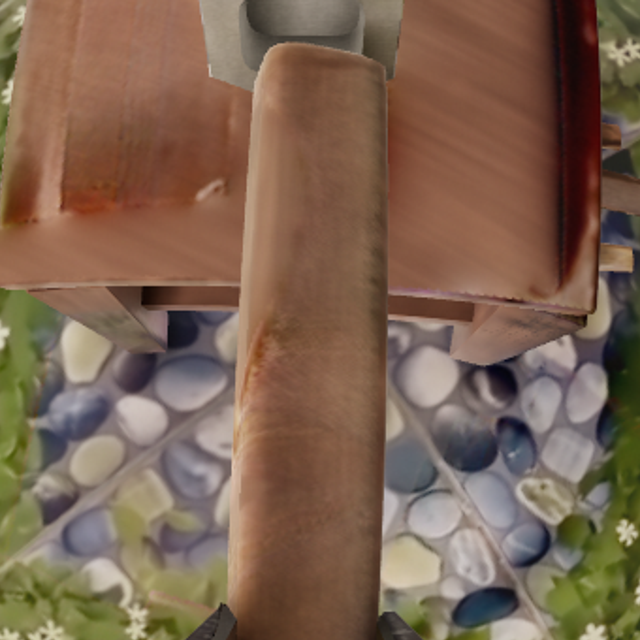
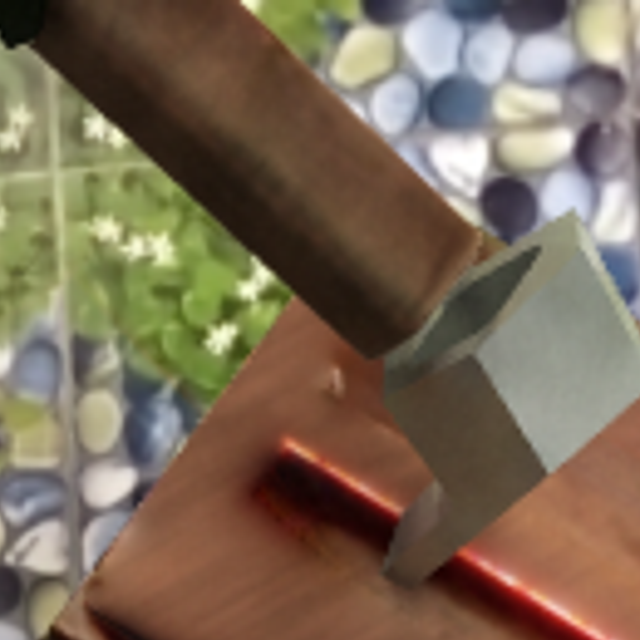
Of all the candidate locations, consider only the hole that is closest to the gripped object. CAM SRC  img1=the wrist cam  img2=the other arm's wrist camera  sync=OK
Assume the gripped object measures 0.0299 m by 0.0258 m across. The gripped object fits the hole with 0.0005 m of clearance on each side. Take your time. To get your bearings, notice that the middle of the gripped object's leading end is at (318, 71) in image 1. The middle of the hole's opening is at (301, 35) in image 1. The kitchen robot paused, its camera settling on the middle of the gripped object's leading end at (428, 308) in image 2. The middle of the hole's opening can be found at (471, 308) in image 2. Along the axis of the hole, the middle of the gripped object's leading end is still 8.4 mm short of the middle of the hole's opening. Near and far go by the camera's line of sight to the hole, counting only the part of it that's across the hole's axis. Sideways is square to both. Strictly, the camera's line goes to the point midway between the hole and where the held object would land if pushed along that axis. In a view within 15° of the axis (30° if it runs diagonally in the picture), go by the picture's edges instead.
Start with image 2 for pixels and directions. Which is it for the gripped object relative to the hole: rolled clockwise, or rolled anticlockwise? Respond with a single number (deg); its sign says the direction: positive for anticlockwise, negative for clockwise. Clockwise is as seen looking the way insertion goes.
-16
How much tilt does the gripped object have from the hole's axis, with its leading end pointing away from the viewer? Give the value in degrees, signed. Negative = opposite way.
-9
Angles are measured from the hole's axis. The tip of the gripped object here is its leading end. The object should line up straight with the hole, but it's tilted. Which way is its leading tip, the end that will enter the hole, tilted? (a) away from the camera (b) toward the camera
b
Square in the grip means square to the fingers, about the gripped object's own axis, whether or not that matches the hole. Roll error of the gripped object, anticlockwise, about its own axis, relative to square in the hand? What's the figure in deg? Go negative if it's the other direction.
-15
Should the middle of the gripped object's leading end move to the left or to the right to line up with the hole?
Right
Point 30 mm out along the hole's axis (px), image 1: (299, 106)
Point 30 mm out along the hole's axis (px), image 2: (417, 219)
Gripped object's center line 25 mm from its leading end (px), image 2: (366, 249)
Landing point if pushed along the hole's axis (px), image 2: (443, 331)
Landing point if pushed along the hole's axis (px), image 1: (318, 53)
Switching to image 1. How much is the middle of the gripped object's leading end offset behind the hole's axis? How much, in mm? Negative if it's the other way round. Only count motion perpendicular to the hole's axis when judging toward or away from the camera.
6
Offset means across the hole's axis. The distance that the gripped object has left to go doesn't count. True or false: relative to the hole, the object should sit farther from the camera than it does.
False
